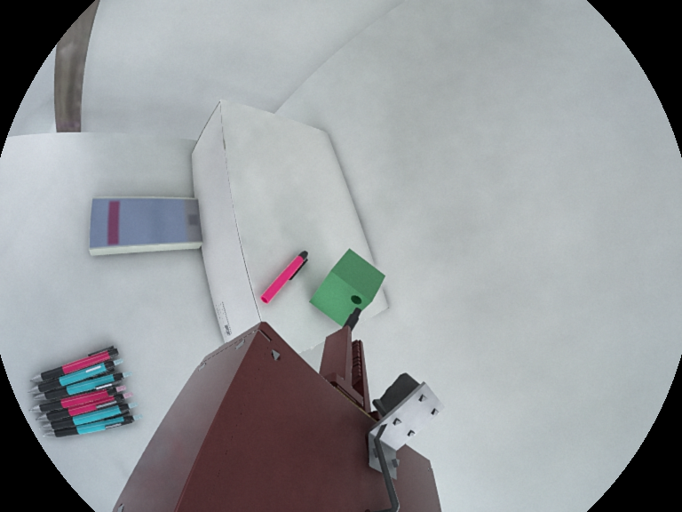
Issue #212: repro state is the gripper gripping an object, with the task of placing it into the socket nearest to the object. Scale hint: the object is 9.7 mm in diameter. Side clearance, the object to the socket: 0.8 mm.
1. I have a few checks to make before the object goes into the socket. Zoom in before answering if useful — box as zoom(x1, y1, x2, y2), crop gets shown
zoom(310, 260, 410, 360)
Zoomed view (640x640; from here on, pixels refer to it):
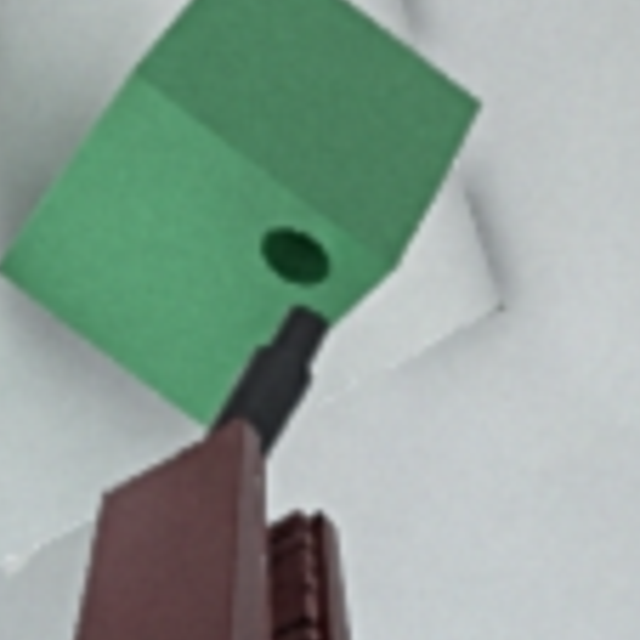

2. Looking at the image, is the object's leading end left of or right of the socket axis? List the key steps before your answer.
Leading end at [309, 321], socket at [295, 257]
Gap along the axis ≈ 9.2 mm
Pushed straight in, it lands at [332, 280]
Its miss has a component of 43.7 px right
Scale that way ≈ 6.77 px/mm
Offset = 43.7 / 6.77 = 6.5 mm
So: Right

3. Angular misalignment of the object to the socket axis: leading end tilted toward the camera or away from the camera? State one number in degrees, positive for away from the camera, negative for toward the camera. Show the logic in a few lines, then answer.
If it were straight, the object would be seen about 50° from end-on
It's seen about 57° from end-on
Its back end leans 57 - 50 = 7° away from the camera, so its leading end points toward the camera
So: -7

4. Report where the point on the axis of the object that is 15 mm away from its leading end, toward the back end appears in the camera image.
[263, 400]

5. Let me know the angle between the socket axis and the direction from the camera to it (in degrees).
48 degrees

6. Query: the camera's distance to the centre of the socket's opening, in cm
23.1 cm

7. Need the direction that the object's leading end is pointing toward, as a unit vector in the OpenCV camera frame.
[0.46, -0.60, 0.66]

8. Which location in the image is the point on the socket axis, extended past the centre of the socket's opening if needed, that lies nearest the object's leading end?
[270, 297]
